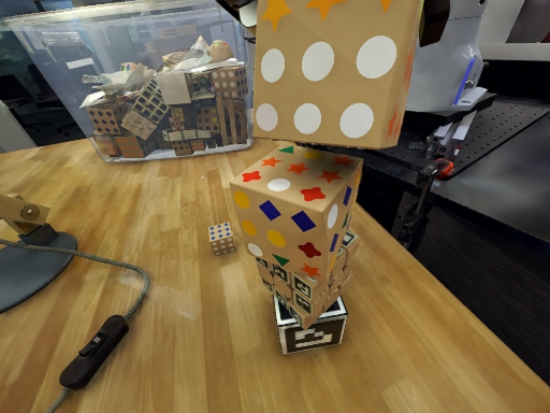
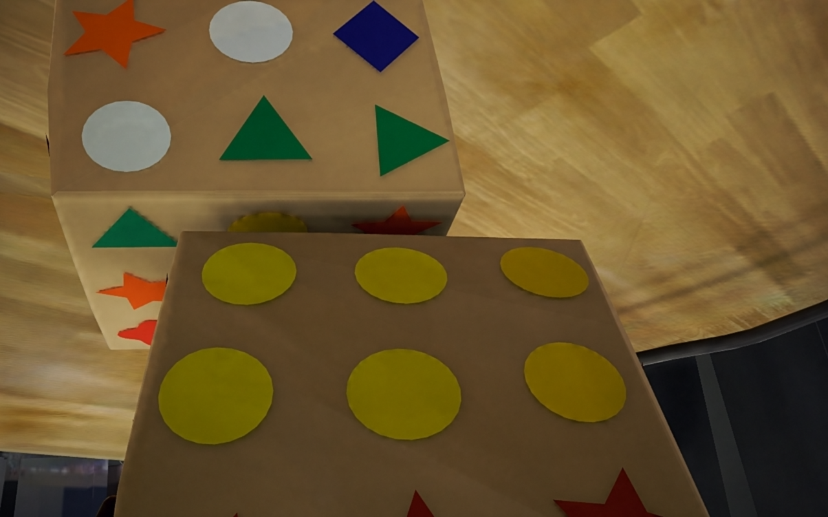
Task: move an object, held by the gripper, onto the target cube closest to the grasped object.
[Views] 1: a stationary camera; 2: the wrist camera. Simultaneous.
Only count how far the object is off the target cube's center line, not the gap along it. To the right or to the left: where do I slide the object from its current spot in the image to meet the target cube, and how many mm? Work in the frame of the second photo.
To the left, 16.8 mm

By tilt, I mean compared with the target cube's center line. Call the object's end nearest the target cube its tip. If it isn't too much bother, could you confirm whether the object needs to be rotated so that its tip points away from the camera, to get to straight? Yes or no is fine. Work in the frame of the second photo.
No

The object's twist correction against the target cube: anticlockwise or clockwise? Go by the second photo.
The twist correction is clockwise.

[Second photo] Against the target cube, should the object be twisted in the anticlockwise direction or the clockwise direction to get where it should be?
clockwise

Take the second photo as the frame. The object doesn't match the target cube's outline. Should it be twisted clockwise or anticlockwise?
clockwise

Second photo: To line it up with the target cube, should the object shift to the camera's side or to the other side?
the other side
